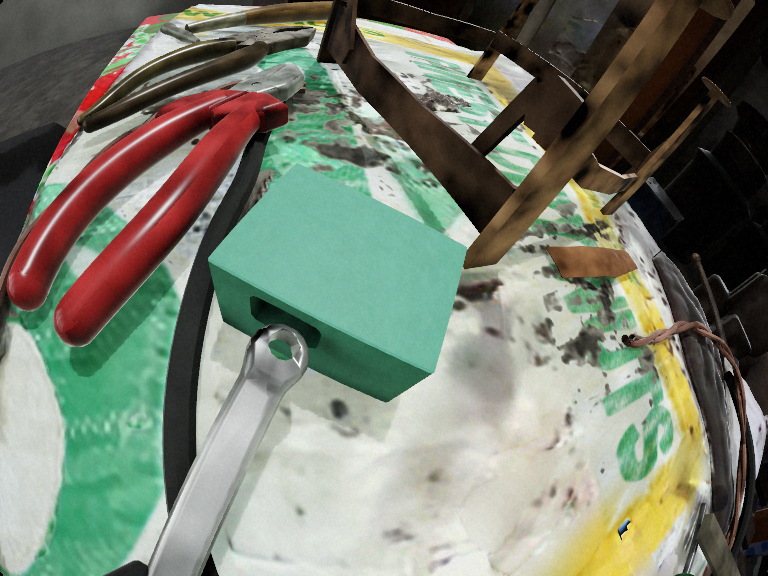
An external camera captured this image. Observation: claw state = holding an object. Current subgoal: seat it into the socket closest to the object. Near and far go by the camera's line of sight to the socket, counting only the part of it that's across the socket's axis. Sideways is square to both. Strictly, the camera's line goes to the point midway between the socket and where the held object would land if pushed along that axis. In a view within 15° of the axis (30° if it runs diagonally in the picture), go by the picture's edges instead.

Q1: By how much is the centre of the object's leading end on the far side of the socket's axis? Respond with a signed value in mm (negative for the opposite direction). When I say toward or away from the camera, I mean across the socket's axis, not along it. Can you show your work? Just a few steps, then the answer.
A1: Leading end at [290, 331], socket at [283, 323]
Gap along the axis ≈ 2.6 mm
Pushed straight in, it lands at [295, 322]
Its miss has a component of 7.2 px to the near side
Scale that way ≈ 1.63 px/mm
Offset = 7.2 / 1.63 = 4.4 mm
Answer: -4.4
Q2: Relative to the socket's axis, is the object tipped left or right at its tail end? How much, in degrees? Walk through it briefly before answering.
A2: Leading end at [290, 331]
50 mm back along its center line: [190, 530]
If it were straight, that would be at [189, 530]
The difference has a component of 1.4 px right
At about 5.1 px/mm, that's 1.4 / 5.1 = 0.3 mm
Its tail end leans asin(0.3 / 50) = 0° that way
Answer: 0 degrees
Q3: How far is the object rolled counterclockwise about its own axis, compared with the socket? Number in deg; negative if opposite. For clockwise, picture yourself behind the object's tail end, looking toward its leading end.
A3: -10
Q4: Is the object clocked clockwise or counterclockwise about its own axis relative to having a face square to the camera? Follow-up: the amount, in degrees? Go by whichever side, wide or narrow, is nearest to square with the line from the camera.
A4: Clockwise, 2 degrees
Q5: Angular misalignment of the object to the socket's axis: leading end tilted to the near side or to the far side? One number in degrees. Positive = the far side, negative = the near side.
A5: -1
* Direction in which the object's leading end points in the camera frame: [0.33, -0.75, 0.57]
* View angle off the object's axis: 69 degrees
